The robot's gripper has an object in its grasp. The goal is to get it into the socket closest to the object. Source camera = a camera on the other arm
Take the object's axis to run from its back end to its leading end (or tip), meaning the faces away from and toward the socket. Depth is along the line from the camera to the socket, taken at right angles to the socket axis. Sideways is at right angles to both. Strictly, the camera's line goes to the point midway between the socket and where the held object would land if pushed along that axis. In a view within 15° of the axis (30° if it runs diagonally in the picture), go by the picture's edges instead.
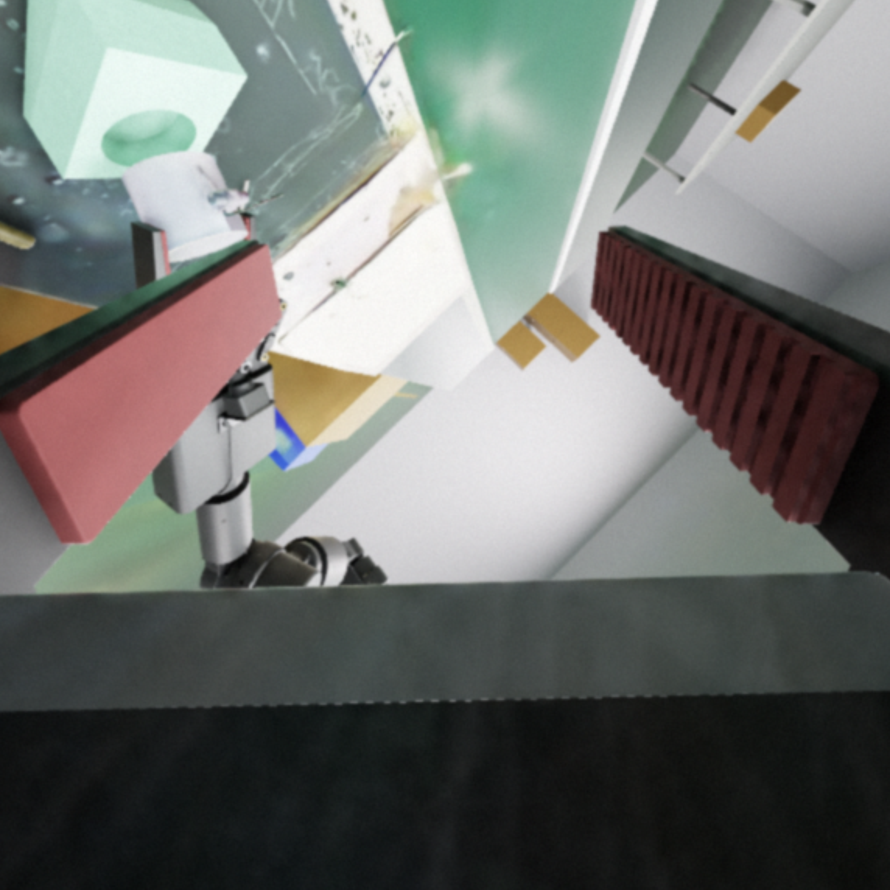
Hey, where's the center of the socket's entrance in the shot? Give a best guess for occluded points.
(151, 140)

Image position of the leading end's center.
(170, 169)

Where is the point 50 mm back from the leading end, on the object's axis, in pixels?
(203, 240)

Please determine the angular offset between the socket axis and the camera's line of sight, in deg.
56°

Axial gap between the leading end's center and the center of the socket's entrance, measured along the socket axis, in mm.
23.3 mm

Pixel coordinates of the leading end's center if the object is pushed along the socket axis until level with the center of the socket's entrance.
(152, 140)

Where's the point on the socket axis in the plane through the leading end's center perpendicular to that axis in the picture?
(170, 169)

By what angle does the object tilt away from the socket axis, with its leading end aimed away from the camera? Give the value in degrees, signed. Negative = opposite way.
-11

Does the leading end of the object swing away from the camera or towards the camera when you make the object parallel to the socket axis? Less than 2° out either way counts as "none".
away
